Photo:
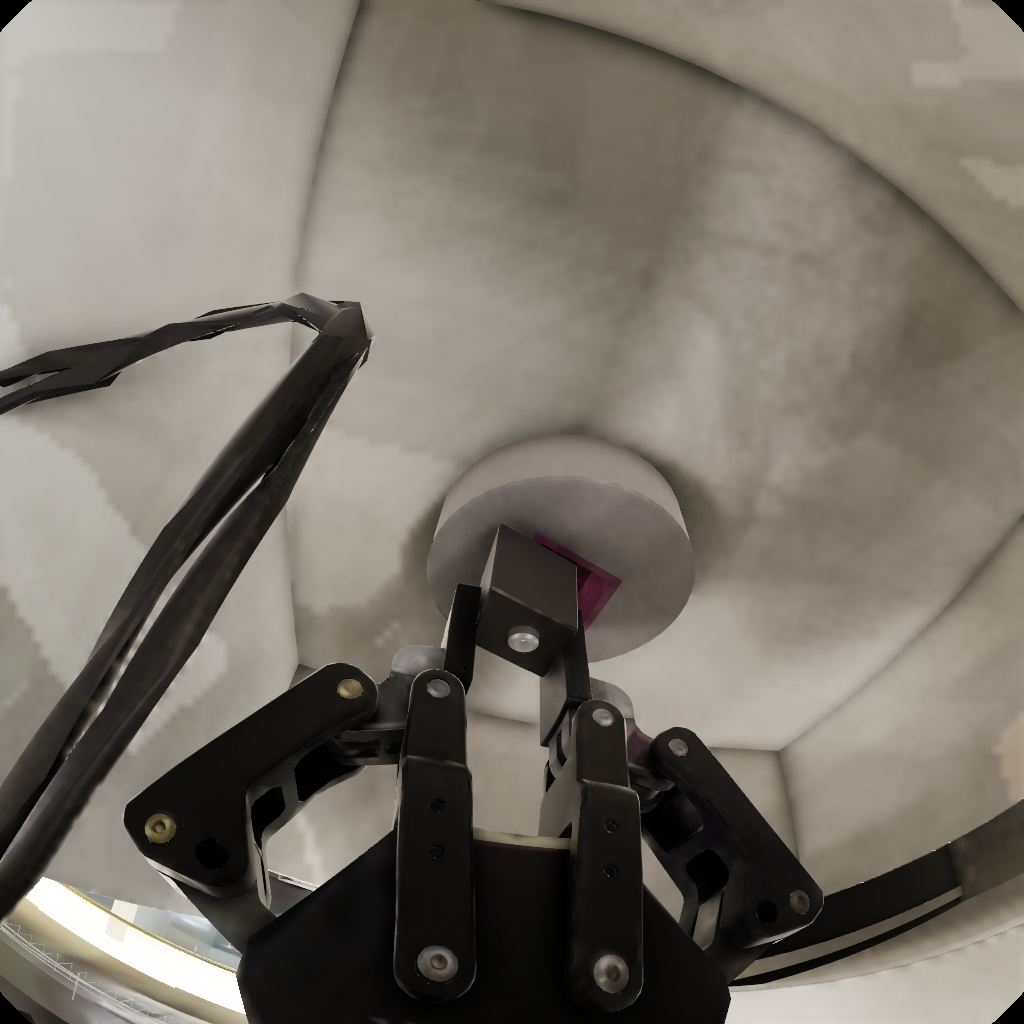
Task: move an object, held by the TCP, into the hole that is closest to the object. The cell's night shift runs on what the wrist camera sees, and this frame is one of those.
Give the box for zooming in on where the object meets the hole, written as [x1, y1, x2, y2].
[420, 380, 730, 690]
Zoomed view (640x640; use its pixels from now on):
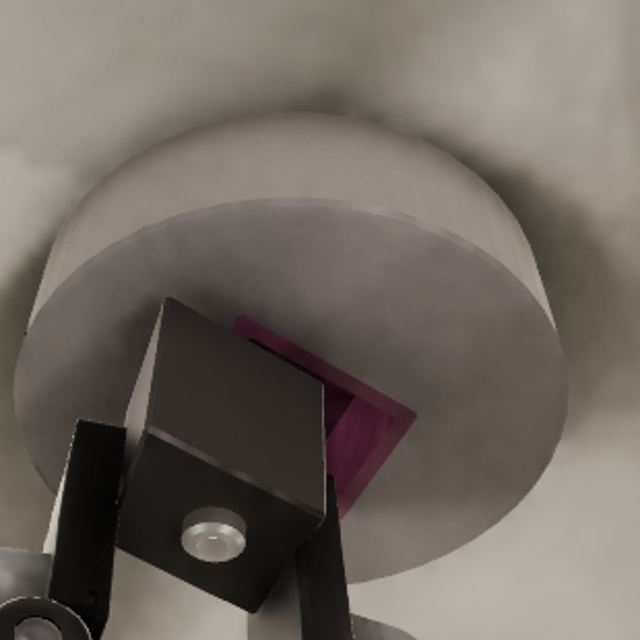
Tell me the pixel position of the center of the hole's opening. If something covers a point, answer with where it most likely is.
[290, 434]
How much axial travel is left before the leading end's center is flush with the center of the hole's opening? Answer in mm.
4 mm
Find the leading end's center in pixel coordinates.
[217, 397]
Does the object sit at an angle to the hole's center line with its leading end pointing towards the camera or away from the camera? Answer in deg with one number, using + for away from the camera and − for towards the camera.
1
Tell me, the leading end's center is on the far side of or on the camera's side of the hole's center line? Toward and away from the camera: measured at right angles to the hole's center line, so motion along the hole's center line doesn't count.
camera's side
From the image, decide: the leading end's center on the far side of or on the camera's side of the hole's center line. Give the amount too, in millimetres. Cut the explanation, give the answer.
camera's side, 12 mm
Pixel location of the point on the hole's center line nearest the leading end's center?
[290, 455]
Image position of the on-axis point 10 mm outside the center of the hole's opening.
[290, 484]
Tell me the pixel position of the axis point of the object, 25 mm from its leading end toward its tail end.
[206, 534]
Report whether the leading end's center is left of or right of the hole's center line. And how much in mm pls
left, 11 mm
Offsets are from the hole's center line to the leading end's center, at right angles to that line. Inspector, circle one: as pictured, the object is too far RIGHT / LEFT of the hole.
Left
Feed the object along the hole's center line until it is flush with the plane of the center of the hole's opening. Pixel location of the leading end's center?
[219, 377]
